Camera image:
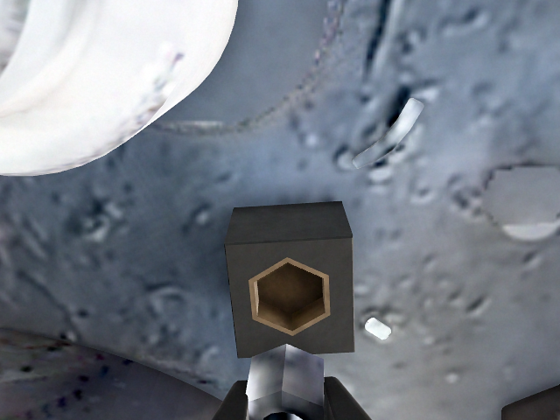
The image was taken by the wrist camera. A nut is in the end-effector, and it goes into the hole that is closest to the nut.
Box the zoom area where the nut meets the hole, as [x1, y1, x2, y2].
[180, 180, 420, 420]
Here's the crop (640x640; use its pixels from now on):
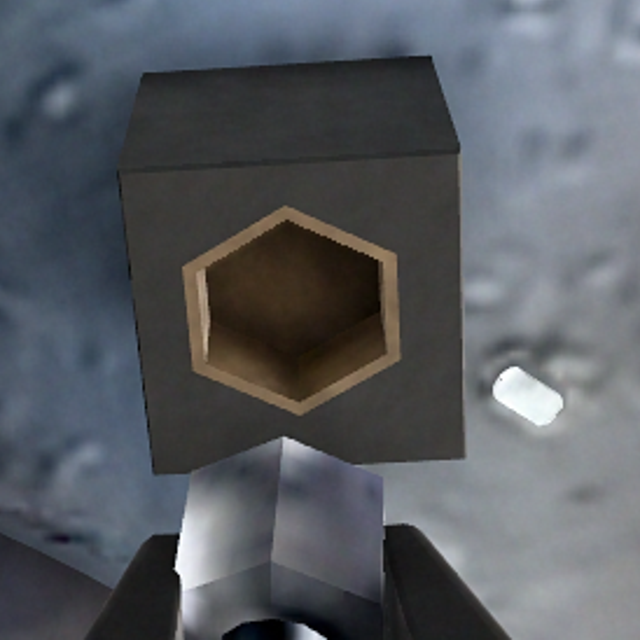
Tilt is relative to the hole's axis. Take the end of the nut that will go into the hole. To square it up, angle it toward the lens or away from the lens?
Away from the lens
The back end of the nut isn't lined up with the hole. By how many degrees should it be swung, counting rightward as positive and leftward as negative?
+5.0°
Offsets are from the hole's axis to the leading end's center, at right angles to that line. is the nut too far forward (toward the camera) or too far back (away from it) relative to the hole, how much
too far back, 8.0 mm
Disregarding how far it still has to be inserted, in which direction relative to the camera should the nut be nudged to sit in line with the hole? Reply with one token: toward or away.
toward
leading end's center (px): (289, 511)
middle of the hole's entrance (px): (292, 313)
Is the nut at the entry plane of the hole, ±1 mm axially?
no
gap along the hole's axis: 16.3 mm
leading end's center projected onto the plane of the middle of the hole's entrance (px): (287, 391)
